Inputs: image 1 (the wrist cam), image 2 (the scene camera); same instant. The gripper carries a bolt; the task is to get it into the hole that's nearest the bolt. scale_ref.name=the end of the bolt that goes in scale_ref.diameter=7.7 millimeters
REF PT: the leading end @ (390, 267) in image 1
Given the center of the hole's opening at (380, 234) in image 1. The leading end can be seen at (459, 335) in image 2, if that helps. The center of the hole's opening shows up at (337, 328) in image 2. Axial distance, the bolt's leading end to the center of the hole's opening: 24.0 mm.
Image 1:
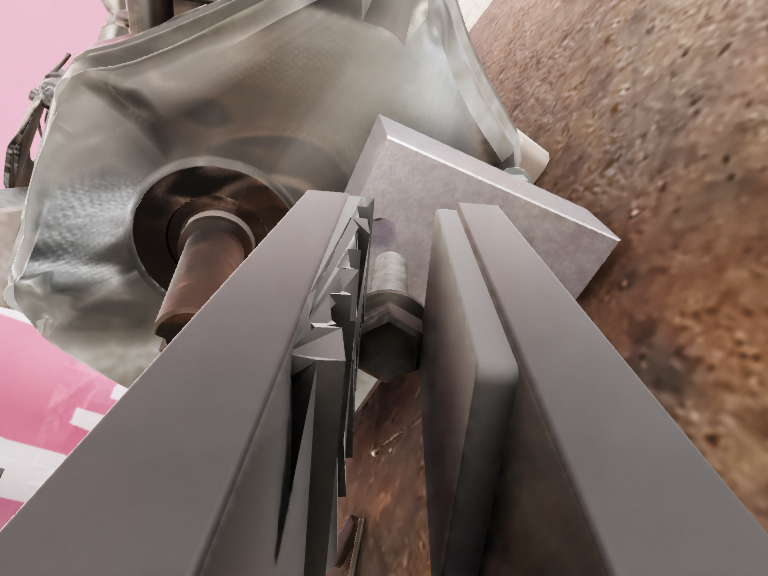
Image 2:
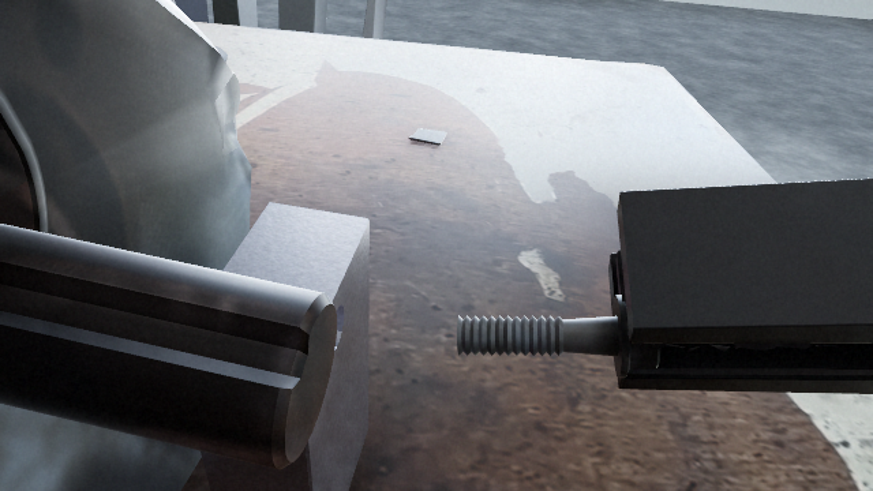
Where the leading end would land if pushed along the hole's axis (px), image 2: (341, 314)
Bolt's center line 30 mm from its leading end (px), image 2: (616, 336)

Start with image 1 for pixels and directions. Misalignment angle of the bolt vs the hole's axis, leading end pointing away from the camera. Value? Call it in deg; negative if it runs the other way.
9

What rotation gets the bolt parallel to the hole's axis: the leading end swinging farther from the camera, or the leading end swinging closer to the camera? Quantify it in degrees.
Closer, 9°
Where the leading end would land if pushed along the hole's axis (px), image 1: (380, 223)

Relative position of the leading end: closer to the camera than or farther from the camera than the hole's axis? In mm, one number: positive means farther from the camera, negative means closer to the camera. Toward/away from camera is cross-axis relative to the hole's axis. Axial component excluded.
-3.0

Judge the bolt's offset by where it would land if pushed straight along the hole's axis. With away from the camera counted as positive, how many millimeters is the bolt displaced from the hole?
-3.0 mm
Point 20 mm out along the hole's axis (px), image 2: (436, 346)
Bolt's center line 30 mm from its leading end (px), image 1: (387, 330)
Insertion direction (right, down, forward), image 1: [-0.10, -0.52, 0.85]
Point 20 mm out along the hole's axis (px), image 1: (388, 270)

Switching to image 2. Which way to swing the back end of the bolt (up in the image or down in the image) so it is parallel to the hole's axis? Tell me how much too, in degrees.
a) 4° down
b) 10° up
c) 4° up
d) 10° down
d
